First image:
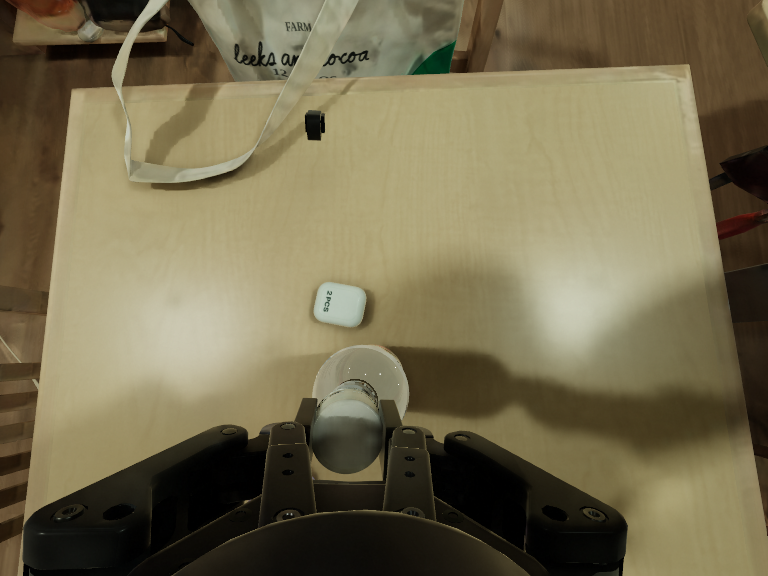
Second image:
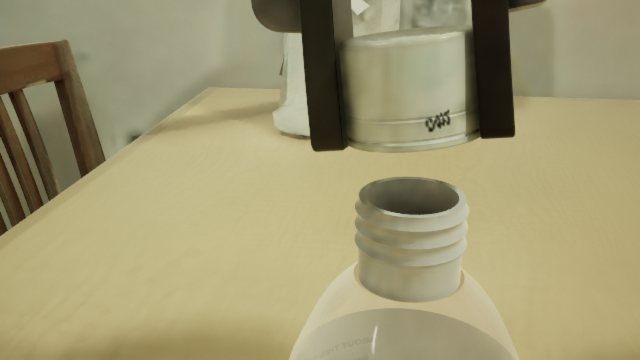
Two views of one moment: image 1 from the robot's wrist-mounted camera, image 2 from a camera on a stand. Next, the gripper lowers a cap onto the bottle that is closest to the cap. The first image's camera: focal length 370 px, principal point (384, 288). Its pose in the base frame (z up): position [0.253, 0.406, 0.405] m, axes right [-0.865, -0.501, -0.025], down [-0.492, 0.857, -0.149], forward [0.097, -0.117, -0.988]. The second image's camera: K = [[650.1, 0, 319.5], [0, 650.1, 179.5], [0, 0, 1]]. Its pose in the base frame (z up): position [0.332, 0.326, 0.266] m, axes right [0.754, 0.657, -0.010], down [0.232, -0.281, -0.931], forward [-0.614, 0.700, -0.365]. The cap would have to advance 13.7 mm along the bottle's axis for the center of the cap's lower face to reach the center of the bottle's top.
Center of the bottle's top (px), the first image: (350, 409)
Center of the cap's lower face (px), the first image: (347, 421)
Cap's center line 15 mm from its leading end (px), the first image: (347, 430)
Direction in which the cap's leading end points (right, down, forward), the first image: [-0.10, 0.08, 0.99]
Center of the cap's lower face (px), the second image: (415, 135)
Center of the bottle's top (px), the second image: (412, 195)
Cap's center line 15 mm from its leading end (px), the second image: (409, 70)
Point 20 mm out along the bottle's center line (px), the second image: (415, 113)
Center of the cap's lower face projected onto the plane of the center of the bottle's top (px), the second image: (412, 190)
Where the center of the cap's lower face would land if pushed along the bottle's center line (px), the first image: (350, 415)
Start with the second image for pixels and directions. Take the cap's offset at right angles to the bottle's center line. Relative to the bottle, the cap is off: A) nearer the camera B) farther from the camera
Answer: B
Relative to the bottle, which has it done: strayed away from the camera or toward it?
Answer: away
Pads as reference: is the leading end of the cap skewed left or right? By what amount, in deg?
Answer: 0°
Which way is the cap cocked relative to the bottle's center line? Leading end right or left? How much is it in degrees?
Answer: 7° right
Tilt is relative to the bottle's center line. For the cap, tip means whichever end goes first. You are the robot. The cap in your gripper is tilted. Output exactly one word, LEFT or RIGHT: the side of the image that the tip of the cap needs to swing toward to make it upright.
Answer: LEFT
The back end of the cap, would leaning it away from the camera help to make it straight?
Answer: No
